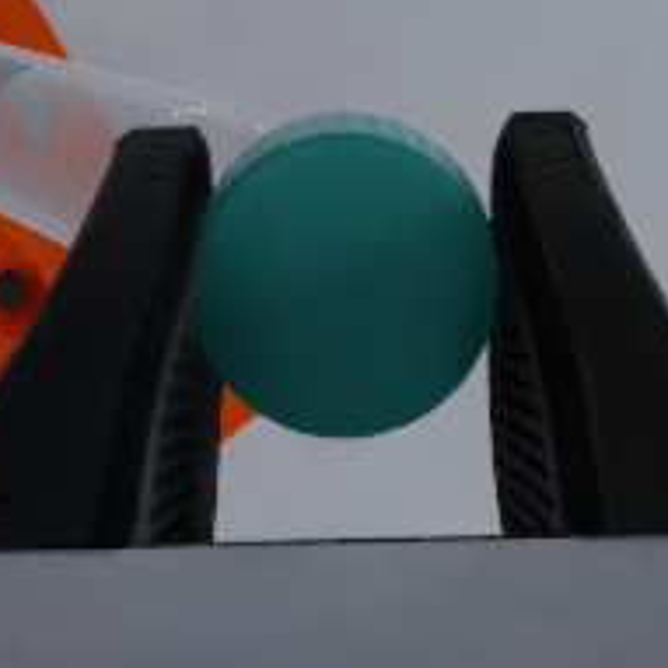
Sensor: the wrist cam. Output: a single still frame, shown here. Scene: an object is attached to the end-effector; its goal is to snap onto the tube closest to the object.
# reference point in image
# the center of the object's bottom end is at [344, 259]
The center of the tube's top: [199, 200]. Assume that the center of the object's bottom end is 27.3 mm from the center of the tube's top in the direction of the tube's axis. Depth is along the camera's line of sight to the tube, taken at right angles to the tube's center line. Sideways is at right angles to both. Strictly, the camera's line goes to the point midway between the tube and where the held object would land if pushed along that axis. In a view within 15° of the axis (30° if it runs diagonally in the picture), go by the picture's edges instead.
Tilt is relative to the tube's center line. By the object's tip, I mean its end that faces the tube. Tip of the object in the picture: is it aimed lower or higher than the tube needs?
higher
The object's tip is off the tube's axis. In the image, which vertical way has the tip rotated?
Up
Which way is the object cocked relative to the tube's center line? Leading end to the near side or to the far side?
far side
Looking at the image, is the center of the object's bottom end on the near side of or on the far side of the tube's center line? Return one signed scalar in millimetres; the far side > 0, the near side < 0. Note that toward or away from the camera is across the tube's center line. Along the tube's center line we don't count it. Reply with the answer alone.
0
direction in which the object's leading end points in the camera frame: [-0.02, -0.03, 1.00]
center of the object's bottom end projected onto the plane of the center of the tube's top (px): [198, 200]
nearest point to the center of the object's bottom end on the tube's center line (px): [346, 259]
